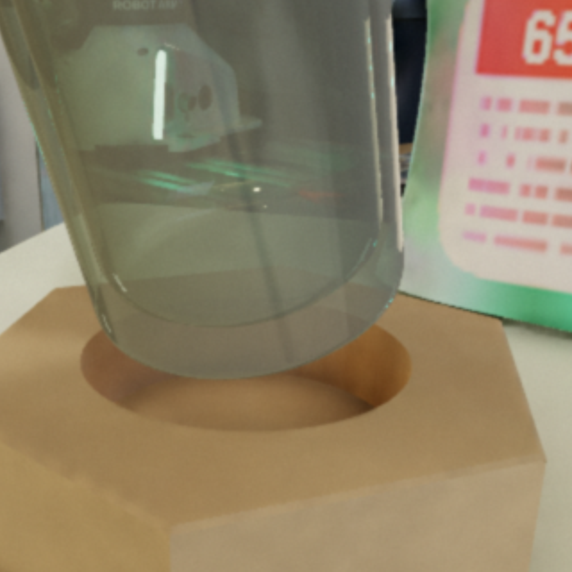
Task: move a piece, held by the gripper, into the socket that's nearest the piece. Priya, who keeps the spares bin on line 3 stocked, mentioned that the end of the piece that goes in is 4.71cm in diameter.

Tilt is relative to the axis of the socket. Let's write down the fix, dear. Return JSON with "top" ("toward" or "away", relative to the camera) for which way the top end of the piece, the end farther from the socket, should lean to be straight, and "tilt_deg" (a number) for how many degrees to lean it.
{"top": "away", "tilt_deg": 17}

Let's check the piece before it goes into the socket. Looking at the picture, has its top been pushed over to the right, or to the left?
Left

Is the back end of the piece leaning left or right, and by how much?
Left, 10°
